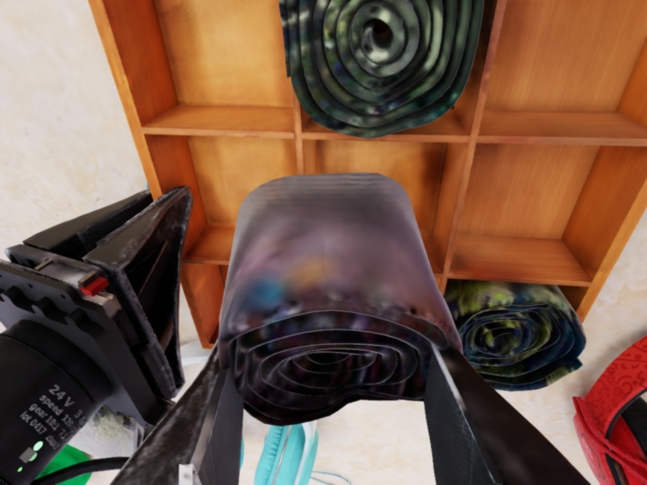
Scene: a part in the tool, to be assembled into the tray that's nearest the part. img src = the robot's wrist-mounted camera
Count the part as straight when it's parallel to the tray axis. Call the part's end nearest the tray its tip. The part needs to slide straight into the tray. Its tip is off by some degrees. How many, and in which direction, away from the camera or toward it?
11.4 degrees, toward the camera.
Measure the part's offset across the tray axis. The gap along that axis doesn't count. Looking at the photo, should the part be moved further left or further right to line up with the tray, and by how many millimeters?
Further right, 26 mm
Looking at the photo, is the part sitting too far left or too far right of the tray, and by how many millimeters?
Too far left, 26 mm
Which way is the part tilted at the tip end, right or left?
Left
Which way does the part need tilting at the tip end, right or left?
Right
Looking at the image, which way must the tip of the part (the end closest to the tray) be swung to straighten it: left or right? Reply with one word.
right
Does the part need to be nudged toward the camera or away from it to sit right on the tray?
Toward it
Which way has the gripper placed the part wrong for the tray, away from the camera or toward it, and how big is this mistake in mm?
Away from the camera, 1 mm.
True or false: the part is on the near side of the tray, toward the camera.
False
